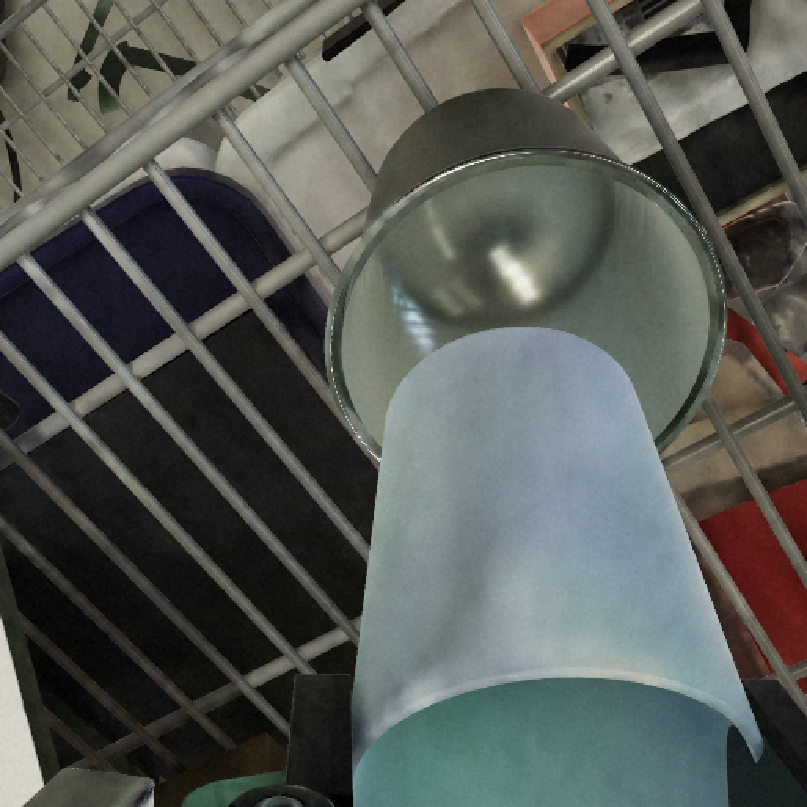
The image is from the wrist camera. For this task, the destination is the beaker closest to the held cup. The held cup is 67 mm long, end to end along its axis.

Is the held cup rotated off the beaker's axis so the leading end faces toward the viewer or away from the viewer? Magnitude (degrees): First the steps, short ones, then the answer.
Leading end at (509, 420)
50 mm back along its center line: (539, 678)
If it were straight, that would be at (549, 619)
The difference has a component of 62.1 px away from the viewer
At about 5.77 px/mm, that's 62.1 / 5.77 = 10.8 mm
Its back end leans asin(10.8 / 50) = 12° that way, so its leading end points toward the viewer
=> Toward, 12°

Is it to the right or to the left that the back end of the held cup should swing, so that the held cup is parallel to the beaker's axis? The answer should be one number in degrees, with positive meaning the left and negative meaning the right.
-3

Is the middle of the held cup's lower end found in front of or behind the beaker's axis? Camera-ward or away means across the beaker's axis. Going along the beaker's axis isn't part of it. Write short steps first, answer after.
Leading end at (509, 420), beaker at (523, 349)
Gap along the axis ≈ 39.1 mm
Pushed straight in, it lands at (488, 312)
Its miss has a component of 43.8 px toward the viewer
Scale that way ≈ 4.87 px/mm
Offset = 43.8 / 4.87 = 9.0 mm
=> In front

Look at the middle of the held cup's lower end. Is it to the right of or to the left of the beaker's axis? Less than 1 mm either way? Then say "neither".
Left

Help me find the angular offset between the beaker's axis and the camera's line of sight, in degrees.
28°

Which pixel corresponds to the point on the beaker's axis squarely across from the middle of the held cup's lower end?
(549, 460)
